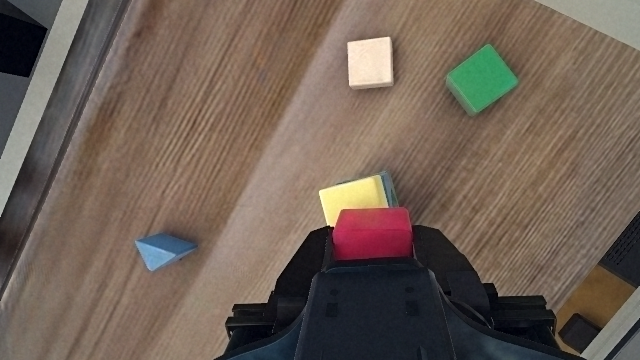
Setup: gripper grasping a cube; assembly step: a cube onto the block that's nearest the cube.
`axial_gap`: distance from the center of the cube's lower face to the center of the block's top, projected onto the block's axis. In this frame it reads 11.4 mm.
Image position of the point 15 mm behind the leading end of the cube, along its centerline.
(375, 251)
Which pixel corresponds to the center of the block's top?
(359, 241)
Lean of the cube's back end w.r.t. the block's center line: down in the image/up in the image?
down
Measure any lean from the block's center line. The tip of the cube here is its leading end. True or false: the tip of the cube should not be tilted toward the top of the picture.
True
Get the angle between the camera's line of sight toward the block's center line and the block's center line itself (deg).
16 degrees
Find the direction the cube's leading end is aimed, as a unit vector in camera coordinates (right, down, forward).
[0.15, -0.24, 0.96]
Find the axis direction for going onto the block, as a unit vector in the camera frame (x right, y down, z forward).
[0.27, -0.06, 0.96]
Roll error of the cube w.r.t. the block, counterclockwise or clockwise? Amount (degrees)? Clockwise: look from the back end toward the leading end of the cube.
clockwise, 12 degrees
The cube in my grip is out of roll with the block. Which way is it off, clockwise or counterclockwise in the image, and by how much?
Clockwise, by 12°.
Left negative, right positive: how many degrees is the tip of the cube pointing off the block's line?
-7°
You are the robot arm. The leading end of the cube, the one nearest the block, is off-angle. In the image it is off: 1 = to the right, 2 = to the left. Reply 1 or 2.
2
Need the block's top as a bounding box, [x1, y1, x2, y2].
[318, 176, 402, 303]
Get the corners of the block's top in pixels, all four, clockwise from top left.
(318, 190), (372, 176), (402, 295), (347, 303)
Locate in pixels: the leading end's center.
(375, 237)
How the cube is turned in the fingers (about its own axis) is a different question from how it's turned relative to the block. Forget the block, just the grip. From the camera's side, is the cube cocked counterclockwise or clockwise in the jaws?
clockwise
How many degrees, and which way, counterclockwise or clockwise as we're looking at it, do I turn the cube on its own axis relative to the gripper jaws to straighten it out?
2 degrees counterclockwise
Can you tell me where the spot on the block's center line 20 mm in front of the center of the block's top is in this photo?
(352, 251)
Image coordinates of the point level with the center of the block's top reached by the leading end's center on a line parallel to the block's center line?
(378, 232)
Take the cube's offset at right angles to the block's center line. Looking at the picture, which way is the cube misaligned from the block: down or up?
Up
